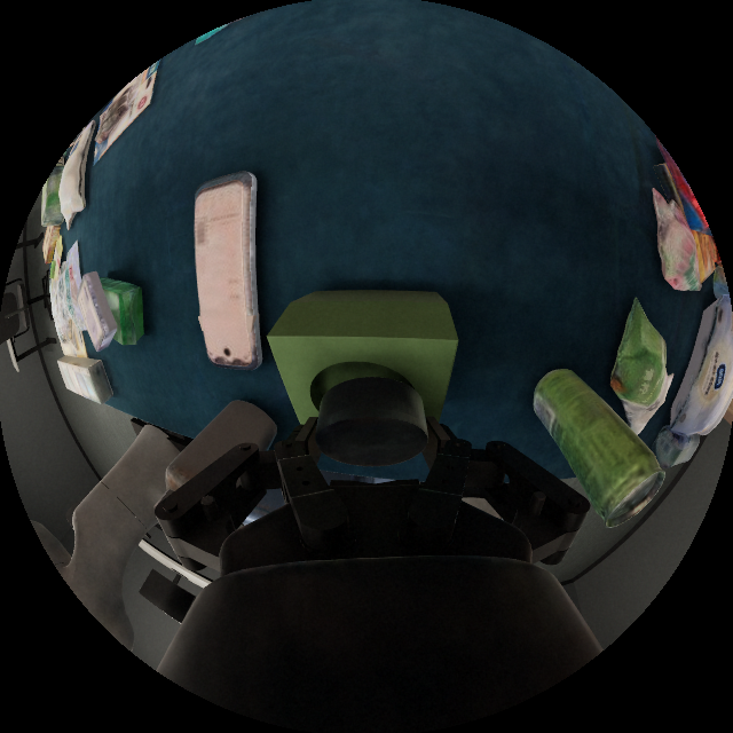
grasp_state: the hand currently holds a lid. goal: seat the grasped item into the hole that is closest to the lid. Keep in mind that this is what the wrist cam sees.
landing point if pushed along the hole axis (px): [372, 402]
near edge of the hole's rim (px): [368, 361]
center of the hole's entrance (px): [363, 402]
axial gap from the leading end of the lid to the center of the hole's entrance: 6.0 mm
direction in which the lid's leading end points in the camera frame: [0.00, -0.72, 0.69]
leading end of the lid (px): [371, 410]
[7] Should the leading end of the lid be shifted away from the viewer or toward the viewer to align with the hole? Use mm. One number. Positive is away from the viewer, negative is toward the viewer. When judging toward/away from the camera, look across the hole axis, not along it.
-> 1.3
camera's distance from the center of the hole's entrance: 15.7 cm
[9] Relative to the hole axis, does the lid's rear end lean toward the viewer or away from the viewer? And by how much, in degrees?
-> away, 4°
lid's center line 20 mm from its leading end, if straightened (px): [368, 438]
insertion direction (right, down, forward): [0.11, -0.67, 0.73]
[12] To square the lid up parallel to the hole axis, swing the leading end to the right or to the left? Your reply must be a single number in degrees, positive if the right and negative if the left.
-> 7
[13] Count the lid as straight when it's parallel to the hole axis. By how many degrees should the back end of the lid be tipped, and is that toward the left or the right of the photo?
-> 7°, toward the left.
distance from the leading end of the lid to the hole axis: 5.9 mm
